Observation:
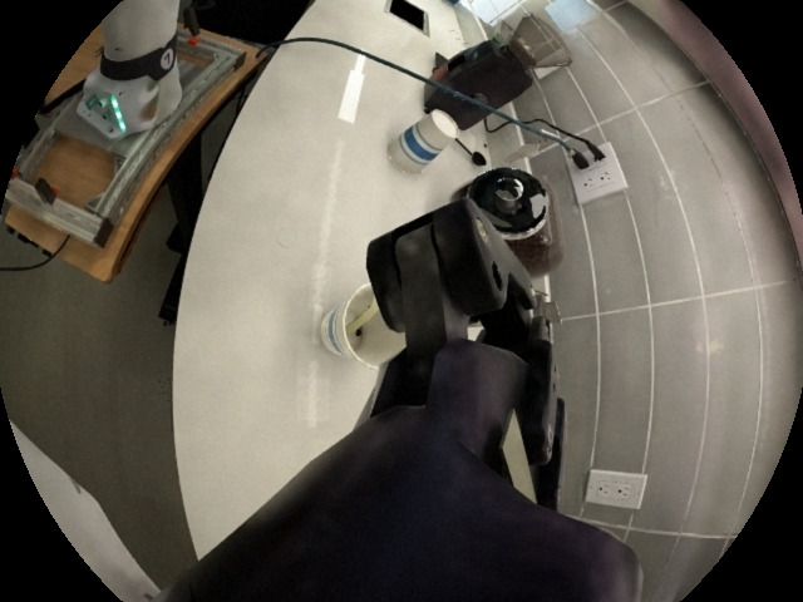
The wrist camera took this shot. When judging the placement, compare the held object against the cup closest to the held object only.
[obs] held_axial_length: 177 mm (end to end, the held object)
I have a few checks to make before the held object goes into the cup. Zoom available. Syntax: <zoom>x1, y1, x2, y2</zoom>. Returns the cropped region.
<zoom>290, 260, 430, 400</zoom>
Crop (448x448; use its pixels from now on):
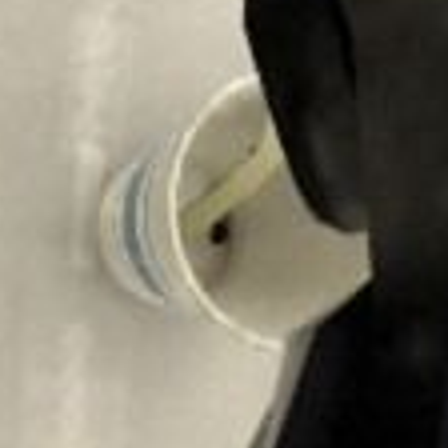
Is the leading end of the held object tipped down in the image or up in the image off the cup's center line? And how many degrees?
Can't tell exactly from this view: somewhere between 33 degrees up and 10 degrees down. I'd look again from closer, or from another side.
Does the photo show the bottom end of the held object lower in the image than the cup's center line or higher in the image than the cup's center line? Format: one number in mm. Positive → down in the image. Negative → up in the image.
-1
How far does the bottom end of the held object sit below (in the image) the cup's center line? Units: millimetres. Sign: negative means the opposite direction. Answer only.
-1
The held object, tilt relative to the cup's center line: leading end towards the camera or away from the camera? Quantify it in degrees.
Can't tell exactly from this view: probably between 6 degrees towards and 37 degrees away. A closer look or another angle would help.
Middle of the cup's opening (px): [300, 209]
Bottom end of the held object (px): [299, 205]
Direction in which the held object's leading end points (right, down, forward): [-0.56, 0.10, 0.82]
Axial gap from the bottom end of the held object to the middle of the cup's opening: 1 mm
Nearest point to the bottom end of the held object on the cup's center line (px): [302, 208]
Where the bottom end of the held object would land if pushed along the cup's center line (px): [297, 206]
